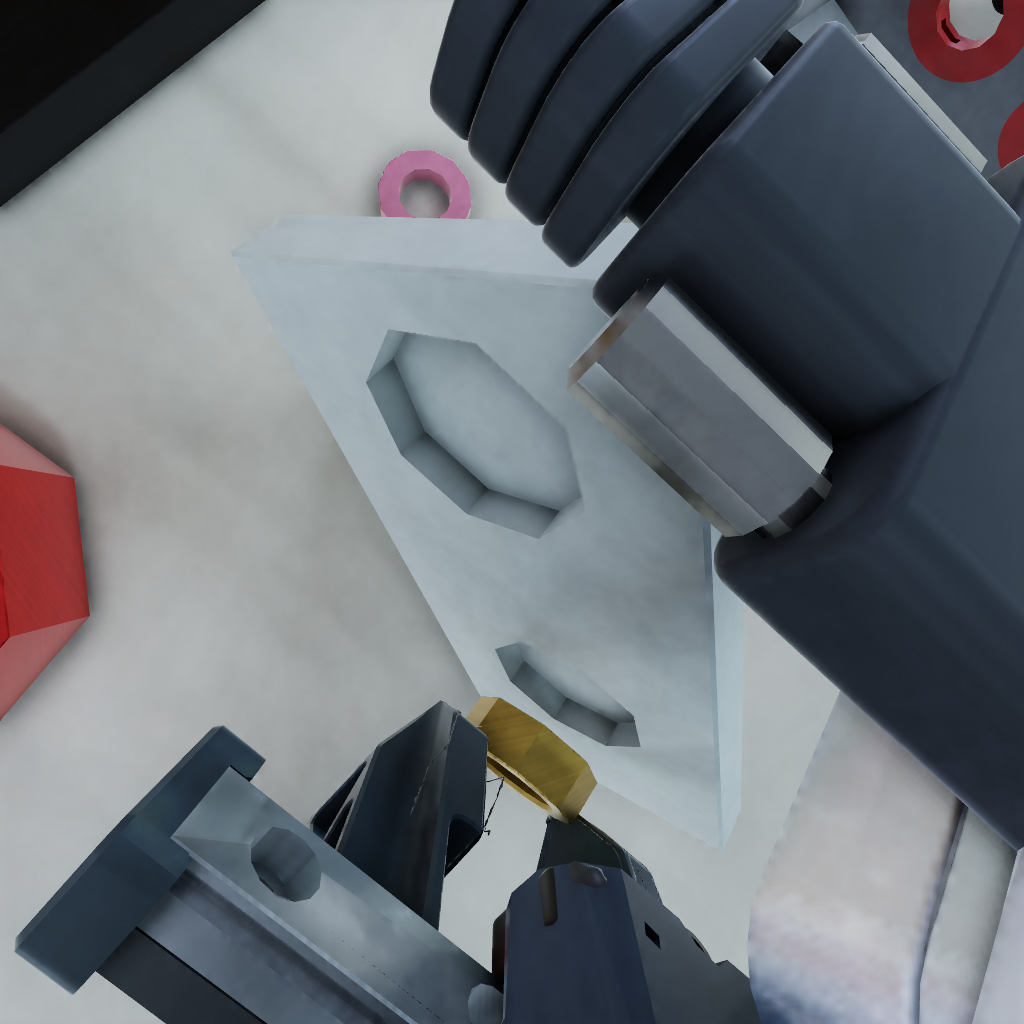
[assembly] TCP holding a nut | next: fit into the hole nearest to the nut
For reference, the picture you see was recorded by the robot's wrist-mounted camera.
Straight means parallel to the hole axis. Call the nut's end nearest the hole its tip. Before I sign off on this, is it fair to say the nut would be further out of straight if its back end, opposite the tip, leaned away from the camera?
Yes

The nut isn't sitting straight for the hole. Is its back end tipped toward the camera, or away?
Away

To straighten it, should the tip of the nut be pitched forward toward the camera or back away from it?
The tip should be pitched back away from the camera.

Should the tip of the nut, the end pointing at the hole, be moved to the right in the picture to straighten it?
No

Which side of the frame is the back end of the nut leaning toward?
Left

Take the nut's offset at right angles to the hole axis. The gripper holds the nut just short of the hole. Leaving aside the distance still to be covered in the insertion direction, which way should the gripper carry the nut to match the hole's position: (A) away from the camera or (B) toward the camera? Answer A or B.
B

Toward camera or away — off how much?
4.5 mm away from the camera.
